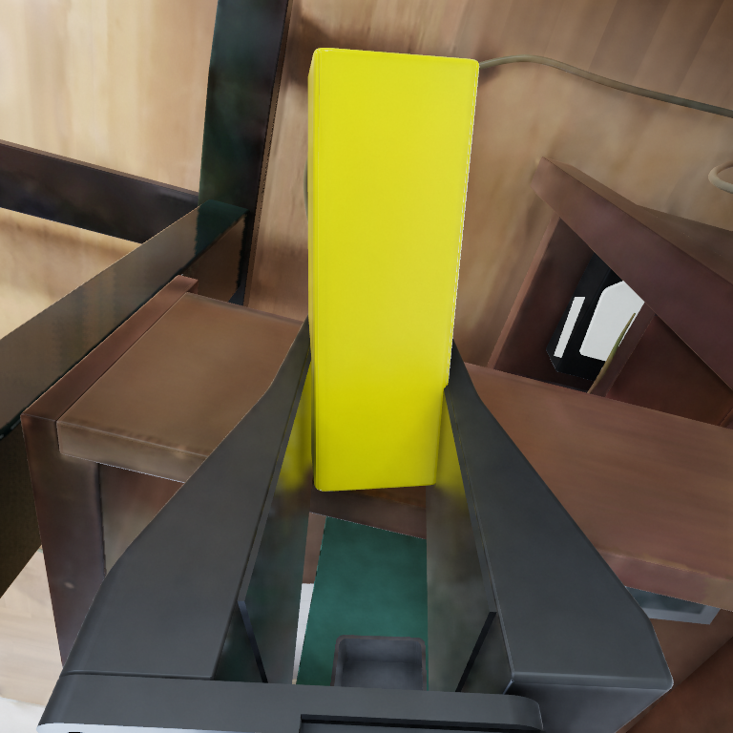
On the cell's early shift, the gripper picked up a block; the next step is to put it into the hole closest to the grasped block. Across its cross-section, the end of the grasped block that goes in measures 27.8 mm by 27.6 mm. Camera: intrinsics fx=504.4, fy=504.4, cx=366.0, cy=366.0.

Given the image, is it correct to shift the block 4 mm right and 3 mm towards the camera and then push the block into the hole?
No. That move goes the wrong way. Tilt the block's back end 7.1° left and 8.5° towards the camera, pivoting on its leading end. Turn it 12.7° clockwise, as seen from its back end. Move the block 4 mm left and 3 mm towards the camera. Then guide it straight in.
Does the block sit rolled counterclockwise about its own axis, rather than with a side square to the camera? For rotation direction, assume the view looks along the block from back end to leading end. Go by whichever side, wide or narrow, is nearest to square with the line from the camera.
Yes
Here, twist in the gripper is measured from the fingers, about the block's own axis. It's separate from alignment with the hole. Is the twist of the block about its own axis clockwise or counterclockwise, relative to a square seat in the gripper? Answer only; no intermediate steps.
Counterclockwise
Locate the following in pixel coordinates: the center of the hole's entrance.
(378,682)
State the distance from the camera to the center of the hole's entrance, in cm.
19.6 cm
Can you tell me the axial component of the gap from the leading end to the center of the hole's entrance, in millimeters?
94 mm
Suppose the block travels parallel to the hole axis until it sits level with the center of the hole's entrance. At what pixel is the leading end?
(388,672)
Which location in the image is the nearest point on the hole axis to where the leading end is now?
(354,466)
